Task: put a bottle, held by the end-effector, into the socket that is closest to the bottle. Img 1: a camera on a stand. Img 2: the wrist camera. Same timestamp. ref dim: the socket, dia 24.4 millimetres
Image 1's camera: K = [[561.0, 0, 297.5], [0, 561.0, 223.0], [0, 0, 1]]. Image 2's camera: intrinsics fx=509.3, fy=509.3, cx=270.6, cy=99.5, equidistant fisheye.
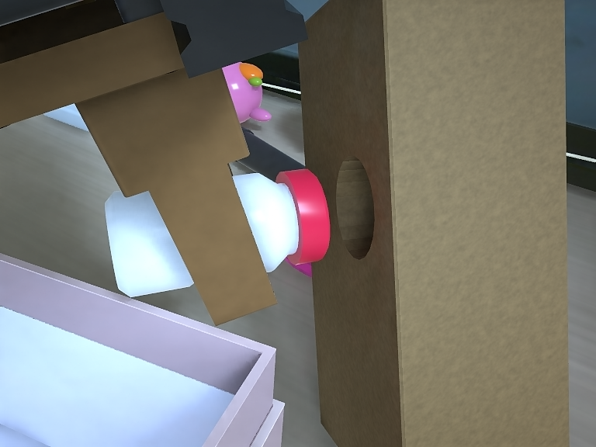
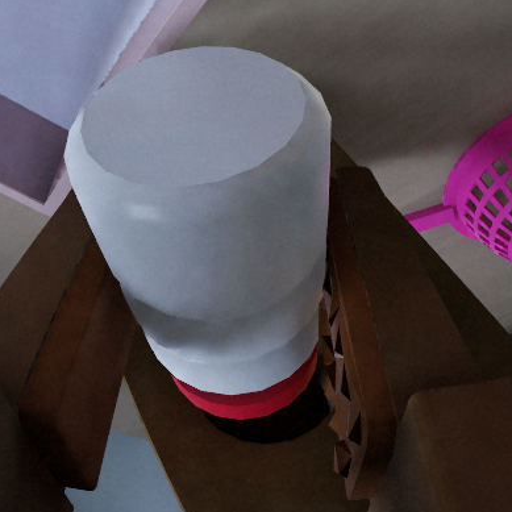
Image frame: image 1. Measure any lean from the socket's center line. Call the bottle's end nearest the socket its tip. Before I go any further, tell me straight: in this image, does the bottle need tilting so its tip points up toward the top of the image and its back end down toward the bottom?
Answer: No
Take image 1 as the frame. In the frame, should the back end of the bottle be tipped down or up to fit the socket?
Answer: up
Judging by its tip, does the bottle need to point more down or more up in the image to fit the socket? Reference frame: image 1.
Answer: down
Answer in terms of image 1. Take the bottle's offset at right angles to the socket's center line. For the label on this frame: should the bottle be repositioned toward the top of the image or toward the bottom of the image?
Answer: Top
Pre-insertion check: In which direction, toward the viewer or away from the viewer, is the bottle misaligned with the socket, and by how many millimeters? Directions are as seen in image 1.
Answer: Toward the viewer, 3 mm
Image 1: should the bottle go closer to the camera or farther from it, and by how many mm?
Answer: farther from the camera, 3 mm
